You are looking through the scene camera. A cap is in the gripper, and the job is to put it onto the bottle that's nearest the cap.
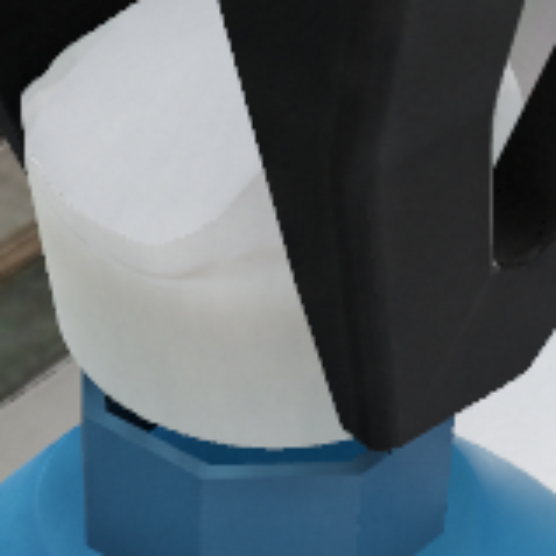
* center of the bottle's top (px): [264, 368]
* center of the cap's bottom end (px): [284, 272]
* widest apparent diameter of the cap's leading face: 461 px
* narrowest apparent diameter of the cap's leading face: 331 px
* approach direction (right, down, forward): [-0.04, 0.83, 0.55]
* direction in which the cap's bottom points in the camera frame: [0.06, 0.66, 0.75]
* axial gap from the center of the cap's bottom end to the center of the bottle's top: 4.9 mm
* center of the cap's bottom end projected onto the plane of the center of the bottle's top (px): [281, 332]

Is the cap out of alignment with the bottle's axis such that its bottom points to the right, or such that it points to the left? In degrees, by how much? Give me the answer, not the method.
right, 5°

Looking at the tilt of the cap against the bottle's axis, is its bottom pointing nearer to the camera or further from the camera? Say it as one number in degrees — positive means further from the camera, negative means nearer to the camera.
15

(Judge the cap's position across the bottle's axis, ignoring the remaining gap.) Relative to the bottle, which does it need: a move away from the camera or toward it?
toward
